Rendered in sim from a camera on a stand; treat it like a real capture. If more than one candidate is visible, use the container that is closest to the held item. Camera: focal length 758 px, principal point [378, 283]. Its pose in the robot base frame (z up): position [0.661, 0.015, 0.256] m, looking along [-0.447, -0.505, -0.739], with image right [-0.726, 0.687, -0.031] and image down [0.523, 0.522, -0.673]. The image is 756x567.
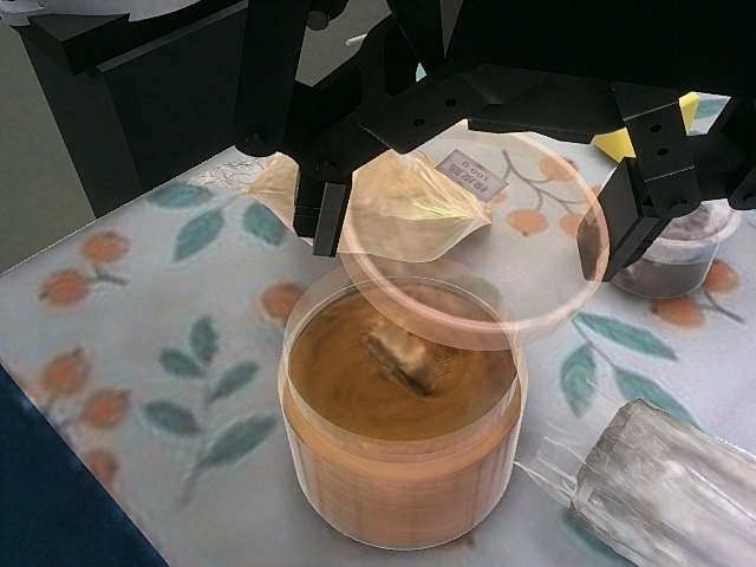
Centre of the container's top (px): [400, 358]
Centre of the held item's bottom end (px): [467, 234]
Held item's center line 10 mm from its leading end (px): [475, 214]
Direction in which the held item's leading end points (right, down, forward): [-0.13, 0.56, 0.82]
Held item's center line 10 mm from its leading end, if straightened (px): [469, 210]
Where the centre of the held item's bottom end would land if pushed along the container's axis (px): [461, 307]
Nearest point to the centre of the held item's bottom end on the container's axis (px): [399, 287]
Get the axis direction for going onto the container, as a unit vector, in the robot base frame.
[0.00, 0.00, -1.00]
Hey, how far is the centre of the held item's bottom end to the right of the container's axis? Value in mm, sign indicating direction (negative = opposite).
19.8
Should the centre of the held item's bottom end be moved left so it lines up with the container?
Yes
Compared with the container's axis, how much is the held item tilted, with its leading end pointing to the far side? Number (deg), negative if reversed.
7.4
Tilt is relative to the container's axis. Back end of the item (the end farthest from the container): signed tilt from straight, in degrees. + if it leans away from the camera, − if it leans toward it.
-7.4°
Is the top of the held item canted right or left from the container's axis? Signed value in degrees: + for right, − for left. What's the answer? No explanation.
9.5
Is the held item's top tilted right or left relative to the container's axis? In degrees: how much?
Right, 9.5°
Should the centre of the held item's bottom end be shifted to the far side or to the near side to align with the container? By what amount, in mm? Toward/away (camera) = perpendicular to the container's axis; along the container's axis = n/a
Near side, 22.8 mm
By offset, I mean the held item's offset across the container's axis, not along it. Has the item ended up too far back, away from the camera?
Yes
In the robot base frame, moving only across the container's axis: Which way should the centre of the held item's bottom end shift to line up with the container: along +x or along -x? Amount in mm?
+x, 30.2 mm
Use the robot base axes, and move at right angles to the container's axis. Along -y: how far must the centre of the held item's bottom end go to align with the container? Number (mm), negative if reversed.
-0.7
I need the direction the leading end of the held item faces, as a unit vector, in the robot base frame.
[0.02, -0.21, -0.98]
